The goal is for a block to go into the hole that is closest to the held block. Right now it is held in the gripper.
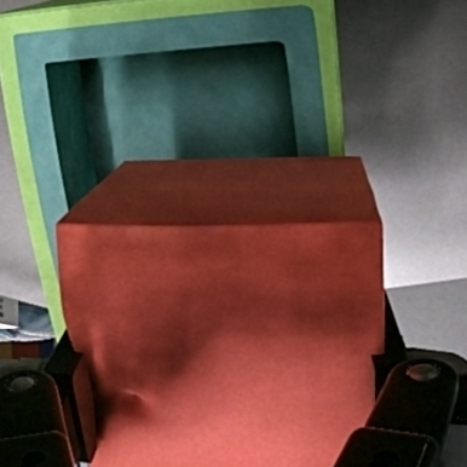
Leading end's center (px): (248, 277)
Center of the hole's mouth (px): (177, 177)
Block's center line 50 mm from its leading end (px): (236, 375)
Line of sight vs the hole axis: 21°
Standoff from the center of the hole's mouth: 5.5 mm
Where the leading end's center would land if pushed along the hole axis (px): (249, 268)
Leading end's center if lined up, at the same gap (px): (173, 184)

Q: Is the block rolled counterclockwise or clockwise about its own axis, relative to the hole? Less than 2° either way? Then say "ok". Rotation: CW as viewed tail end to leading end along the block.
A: Clockwise

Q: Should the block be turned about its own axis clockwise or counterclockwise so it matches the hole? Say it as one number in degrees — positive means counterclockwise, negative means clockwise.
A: 3

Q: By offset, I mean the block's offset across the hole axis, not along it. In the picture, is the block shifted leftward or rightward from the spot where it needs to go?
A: It's shifted rightward.

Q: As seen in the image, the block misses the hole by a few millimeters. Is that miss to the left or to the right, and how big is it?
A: To the right, 24.3 mm

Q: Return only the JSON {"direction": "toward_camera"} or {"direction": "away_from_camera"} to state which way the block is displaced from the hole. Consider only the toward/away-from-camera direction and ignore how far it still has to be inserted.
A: {"direction": "away_from_camera"}

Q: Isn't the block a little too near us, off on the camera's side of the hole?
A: No

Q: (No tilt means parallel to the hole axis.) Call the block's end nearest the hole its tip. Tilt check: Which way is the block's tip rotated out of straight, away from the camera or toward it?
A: The tip is rotated 5° away from the camera.

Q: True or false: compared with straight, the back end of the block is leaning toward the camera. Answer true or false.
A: true
